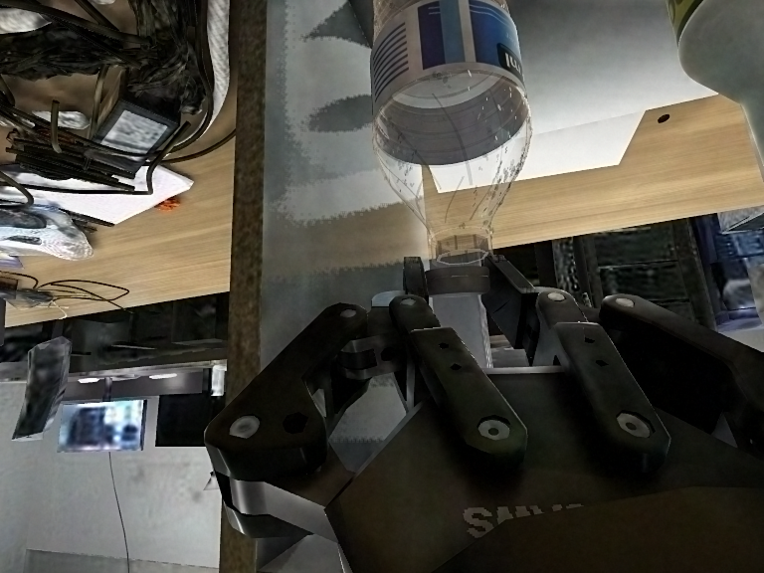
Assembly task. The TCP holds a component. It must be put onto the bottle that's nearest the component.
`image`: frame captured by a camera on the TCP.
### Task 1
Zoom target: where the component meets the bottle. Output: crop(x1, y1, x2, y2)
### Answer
crop(390, 190, 510, 310)
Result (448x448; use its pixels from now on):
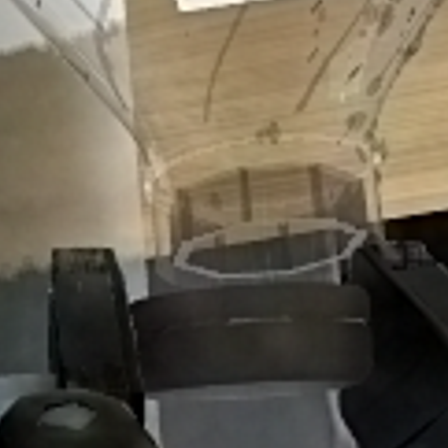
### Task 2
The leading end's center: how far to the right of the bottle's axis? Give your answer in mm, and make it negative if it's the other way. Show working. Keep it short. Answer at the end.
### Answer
Leading end at (241, 301), bottle at (268, 249)
Gap along the axis ≈ 5.4 mm
Pushed straight on, it lands at (236, 253)
Its miss has a component of 32.6 px left
Scale that way ≈ 9.48 px/mm
Offset = 32.6 / 9.48 = 3.4 mm
=> -3.4
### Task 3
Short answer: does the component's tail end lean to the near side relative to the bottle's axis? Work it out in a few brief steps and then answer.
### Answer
If it were straight, the component would be seen about 75° from end-on
It's seen about 83° from end-on
Its tail end leans 83 - 75 = 8° to the far side, so its leading end points to the near side
=> No
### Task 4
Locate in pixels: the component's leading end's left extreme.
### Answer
(117, 310)
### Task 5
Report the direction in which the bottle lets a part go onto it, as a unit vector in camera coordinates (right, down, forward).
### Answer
[-0.05, -0.97, 0.24]
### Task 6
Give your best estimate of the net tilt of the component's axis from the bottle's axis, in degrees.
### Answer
8 degrees
